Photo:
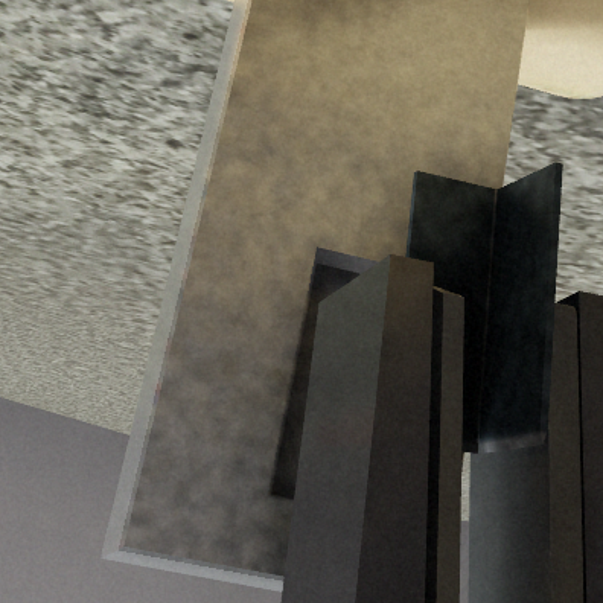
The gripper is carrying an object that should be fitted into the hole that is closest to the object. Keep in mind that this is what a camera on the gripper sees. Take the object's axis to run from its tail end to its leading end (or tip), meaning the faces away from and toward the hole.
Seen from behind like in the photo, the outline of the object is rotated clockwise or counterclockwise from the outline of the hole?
counterclockwise
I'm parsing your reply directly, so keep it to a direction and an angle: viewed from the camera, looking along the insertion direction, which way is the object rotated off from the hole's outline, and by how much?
counterclockwise 4.2°
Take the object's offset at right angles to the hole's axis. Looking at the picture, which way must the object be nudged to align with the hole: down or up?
Down
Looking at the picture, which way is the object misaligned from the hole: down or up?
Up
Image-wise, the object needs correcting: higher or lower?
Lower
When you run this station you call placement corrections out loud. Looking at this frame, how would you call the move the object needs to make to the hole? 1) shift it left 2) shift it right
1
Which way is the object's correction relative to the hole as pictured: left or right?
Left
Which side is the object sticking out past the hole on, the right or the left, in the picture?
right
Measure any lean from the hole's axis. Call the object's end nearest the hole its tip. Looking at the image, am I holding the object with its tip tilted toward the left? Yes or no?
Yes
